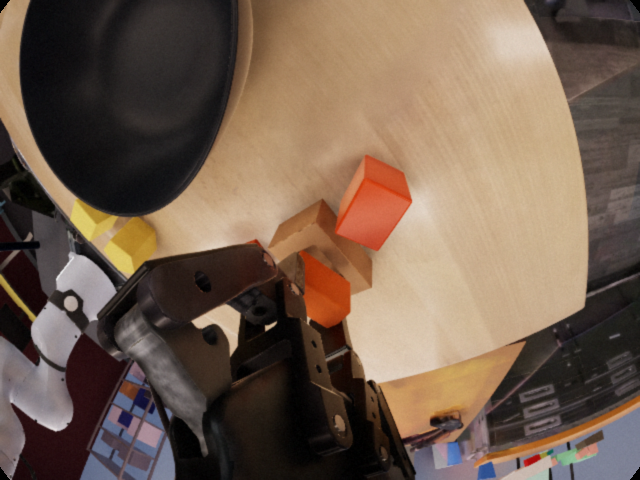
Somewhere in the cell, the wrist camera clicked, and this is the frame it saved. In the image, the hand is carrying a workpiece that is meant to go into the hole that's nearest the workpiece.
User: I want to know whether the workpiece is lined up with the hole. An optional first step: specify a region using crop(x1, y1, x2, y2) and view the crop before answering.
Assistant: crop(230, 190, 410, 370)
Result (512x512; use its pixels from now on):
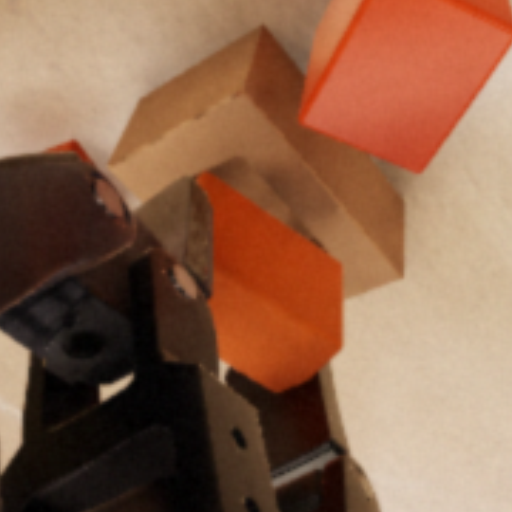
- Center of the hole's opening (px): (254, 233)
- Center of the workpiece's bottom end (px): (250, 246)
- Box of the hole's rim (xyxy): [158, 152, 345, 301]
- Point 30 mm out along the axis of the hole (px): (231, 334)
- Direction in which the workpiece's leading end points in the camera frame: [0.10, -0.44, 0.89]
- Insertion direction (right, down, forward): [0.15, -0.60, 0.78]
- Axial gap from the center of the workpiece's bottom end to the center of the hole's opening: 12.3 mm
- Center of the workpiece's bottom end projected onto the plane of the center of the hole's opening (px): (259, 207)
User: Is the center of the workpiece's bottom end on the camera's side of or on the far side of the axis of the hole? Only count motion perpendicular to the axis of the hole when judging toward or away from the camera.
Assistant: Camera's side
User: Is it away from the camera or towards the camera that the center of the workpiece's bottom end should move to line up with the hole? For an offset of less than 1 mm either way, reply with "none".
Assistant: Away
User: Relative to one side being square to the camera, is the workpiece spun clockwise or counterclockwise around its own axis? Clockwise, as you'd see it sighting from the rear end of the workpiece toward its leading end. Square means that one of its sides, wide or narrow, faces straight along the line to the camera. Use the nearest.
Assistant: Clockwise
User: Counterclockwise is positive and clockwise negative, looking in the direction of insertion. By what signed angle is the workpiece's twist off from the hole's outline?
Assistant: +17°
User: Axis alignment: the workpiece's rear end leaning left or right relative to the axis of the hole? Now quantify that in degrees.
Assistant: 1 deg right
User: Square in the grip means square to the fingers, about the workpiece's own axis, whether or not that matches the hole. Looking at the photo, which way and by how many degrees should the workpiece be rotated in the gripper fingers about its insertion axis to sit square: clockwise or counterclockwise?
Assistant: clockwise, 20°
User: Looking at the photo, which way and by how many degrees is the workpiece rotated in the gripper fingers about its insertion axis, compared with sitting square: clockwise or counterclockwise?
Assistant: counterclockwise, 20°
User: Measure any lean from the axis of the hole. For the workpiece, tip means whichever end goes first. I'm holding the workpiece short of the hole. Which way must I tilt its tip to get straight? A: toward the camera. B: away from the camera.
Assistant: A
